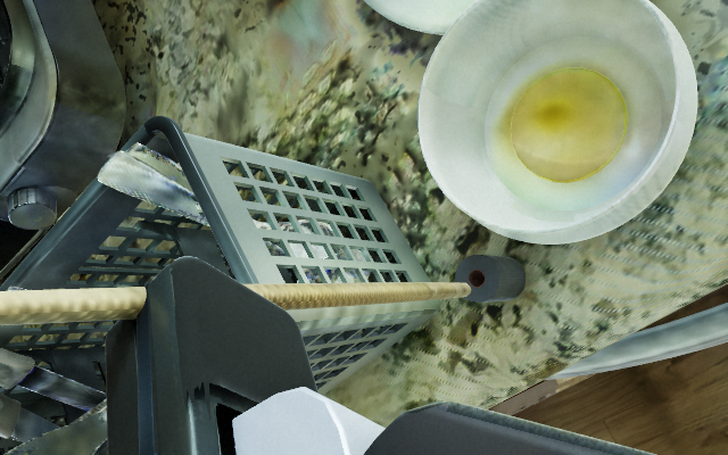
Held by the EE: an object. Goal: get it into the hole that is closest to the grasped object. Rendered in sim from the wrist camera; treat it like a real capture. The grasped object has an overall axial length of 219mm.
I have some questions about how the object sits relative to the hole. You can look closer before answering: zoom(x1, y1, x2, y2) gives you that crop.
zoom(400, 170, 550, 320)
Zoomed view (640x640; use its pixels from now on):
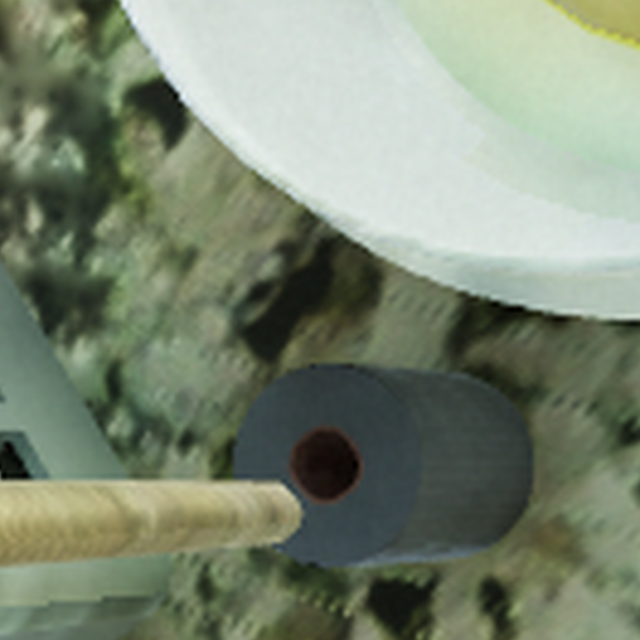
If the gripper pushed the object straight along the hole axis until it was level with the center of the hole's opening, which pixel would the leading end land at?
(396, 509)
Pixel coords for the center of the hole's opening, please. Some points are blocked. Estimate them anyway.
(325, 464)
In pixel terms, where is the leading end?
(273, 513)
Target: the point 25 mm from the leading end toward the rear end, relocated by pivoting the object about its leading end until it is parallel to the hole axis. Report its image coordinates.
(152, 517)
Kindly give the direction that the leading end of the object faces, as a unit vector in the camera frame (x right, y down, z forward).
[0.34, 0.08, 0.94]
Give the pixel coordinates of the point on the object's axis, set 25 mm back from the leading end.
(214, 515)
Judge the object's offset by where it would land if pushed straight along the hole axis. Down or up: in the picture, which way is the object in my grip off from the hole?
down
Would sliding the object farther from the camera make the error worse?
No
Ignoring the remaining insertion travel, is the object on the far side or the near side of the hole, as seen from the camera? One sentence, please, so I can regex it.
It is on the near side.
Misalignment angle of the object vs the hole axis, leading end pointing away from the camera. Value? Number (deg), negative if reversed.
13
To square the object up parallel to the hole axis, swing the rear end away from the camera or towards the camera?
away
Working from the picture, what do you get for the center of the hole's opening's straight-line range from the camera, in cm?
29.6 cm
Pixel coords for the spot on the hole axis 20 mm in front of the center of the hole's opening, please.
(243, 464)
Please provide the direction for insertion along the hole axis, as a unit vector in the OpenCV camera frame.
[0.54, 0.06, 0.84]
